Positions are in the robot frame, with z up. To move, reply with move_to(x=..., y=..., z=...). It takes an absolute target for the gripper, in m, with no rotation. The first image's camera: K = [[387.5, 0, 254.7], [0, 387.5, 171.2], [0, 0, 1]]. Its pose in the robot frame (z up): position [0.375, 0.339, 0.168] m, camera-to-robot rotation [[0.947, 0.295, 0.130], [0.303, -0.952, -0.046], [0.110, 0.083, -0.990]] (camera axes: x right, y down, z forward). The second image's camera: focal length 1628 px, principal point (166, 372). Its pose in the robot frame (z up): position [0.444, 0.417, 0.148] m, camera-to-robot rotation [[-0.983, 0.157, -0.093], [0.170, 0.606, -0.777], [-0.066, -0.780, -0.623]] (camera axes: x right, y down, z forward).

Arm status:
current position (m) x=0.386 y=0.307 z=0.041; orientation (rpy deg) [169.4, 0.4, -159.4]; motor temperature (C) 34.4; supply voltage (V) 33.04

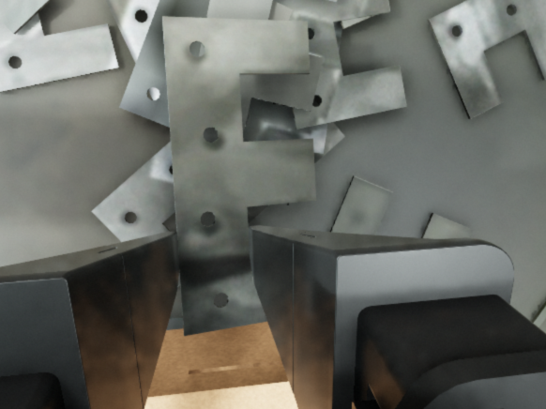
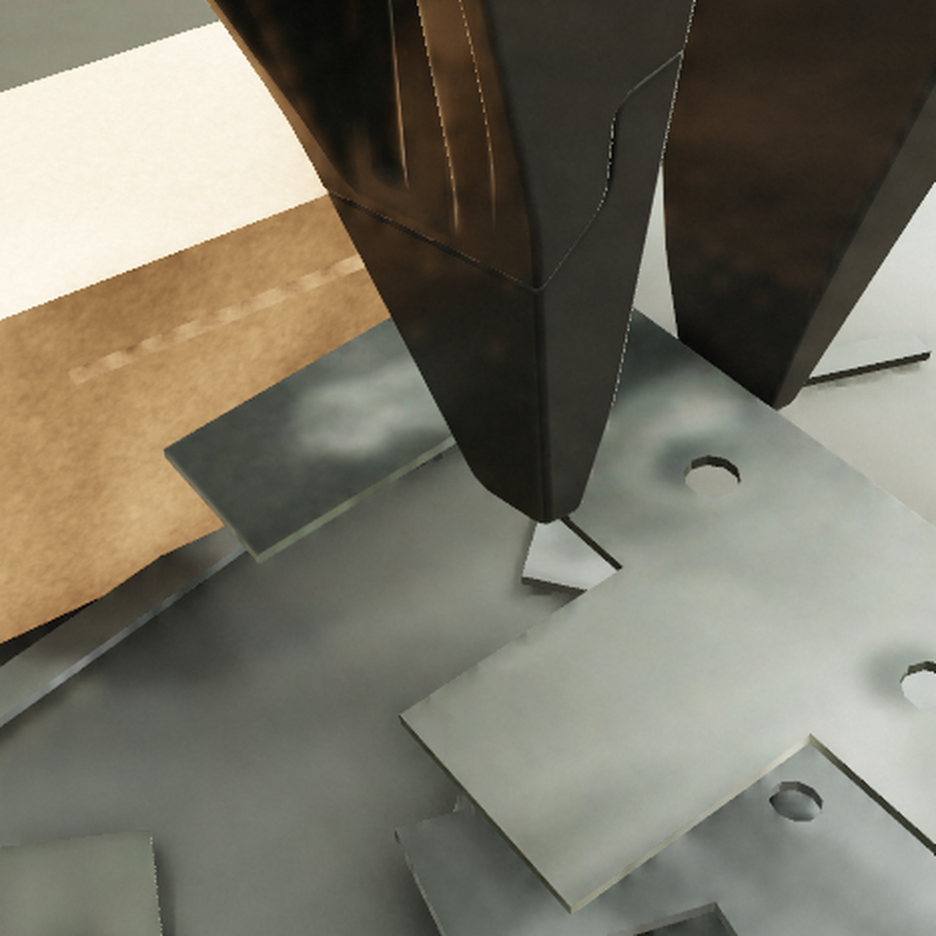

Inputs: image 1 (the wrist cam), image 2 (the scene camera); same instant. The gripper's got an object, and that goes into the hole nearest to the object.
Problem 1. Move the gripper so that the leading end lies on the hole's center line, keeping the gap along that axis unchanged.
move_to(x=0.387, y=0.307, z=0.035)

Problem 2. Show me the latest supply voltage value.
33.04 V
